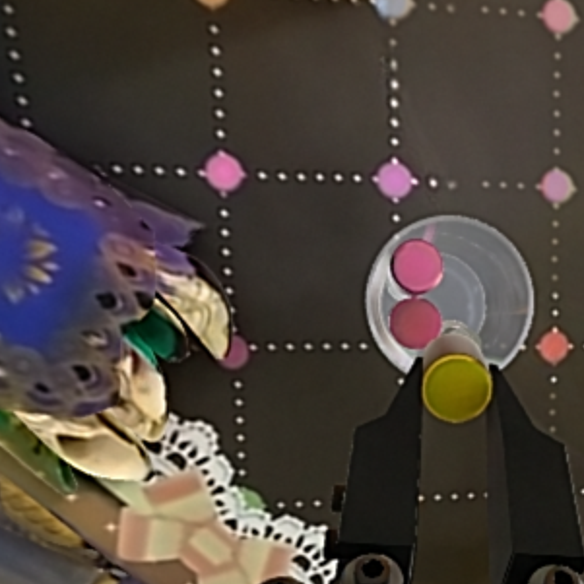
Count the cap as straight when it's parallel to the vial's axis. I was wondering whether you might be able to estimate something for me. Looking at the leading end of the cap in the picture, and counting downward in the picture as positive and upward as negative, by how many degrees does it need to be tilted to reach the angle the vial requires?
+10°
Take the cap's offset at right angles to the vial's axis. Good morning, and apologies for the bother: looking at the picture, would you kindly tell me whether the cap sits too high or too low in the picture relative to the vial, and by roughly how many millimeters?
Too low, by 2.9 mm
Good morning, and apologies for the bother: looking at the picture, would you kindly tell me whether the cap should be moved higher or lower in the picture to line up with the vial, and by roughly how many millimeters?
Higher, by 2.9 mm
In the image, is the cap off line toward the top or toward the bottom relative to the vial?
Toward the bottom
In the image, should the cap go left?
No
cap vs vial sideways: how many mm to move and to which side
7.7 mm, right
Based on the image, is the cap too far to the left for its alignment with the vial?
Yes
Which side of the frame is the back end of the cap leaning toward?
Left
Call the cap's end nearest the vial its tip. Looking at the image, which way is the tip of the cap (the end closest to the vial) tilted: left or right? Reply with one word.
right
